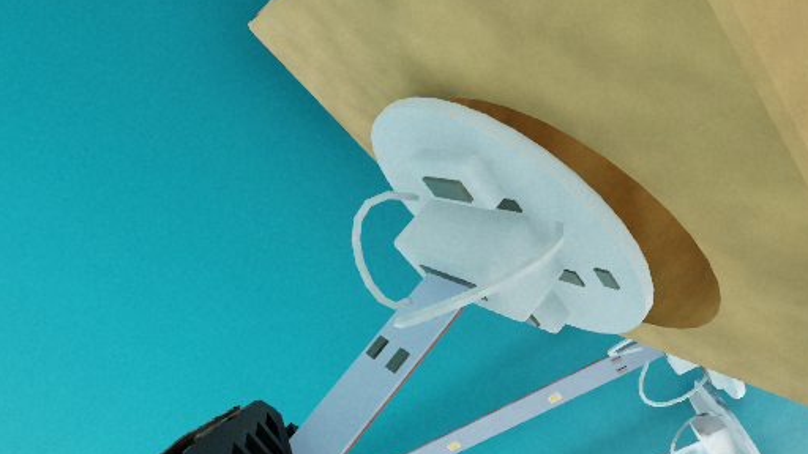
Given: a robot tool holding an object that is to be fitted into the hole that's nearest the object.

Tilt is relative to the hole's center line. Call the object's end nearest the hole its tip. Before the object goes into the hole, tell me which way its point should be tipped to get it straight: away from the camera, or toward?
Toward

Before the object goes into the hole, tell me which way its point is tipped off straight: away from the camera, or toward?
Away

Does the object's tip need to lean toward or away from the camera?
It needs to lean toward the camera.

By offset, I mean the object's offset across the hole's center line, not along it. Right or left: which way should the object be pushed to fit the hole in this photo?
It should be pushed to the right.

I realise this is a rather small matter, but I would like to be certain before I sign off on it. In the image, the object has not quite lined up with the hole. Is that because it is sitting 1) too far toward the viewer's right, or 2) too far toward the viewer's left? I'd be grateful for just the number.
2

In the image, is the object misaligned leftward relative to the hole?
Yes
